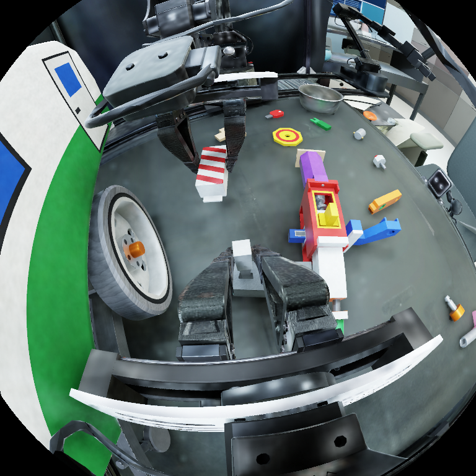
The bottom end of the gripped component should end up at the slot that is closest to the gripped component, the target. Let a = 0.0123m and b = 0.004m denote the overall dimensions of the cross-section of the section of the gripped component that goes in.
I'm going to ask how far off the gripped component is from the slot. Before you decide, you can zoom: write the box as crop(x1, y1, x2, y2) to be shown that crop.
crop(210, 220, 310, 320)
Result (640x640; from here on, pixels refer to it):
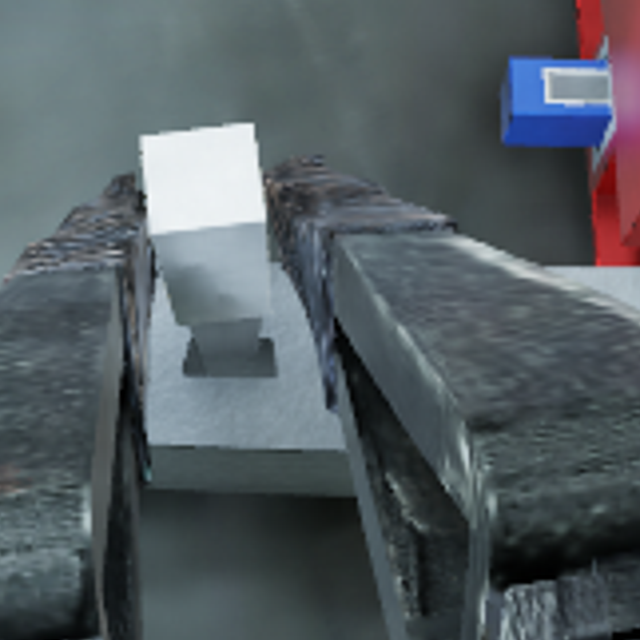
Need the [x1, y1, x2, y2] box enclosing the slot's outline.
[182, 335, 277, 379]
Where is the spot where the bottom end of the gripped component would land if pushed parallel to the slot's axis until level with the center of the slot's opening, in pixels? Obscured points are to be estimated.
(229, 346)
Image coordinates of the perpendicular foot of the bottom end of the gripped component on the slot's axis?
(230, 356)
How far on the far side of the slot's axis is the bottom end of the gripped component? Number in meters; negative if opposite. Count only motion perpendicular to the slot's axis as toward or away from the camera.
0.0018
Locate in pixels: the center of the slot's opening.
(230, 357)
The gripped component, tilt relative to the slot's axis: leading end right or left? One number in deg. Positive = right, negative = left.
-1
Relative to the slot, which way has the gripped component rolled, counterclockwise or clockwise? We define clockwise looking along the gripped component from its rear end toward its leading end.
counterclockwise
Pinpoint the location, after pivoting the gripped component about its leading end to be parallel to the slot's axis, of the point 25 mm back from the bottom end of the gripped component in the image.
(217, 297)
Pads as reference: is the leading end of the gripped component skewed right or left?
right
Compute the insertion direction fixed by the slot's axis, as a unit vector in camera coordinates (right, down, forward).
[0.11, 0.44, 0.89]
